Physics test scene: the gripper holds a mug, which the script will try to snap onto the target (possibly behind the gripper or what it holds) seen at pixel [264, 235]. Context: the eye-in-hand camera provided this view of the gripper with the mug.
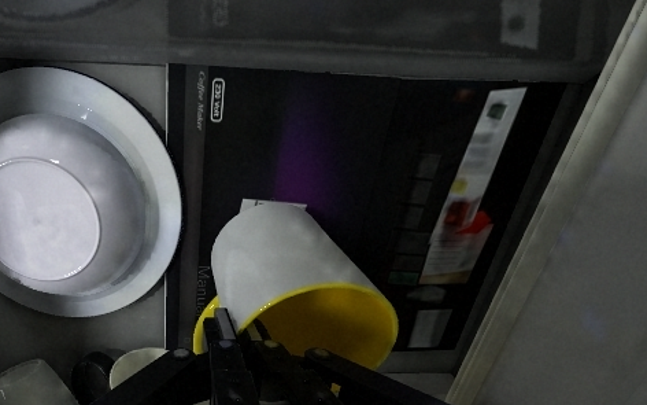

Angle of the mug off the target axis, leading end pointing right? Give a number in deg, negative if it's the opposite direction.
1
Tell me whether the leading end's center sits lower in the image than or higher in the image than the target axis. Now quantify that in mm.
10.4 mm lower
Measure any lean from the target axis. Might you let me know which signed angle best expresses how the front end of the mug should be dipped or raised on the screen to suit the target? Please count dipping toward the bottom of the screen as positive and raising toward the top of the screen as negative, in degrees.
+12°
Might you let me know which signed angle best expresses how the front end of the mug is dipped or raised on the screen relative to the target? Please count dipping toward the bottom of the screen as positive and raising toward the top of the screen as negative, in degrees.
-12°
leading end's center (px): (265,254)
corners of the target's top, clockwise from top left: (165,61), (402,77), (329,349), (163,350)
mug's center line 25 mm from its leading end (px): (274,273)
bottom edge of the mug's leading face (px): (257,298)
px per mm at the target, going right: 1.3
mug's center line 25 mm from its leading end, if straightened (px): (276,266)
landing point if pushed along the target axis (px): (259,248)
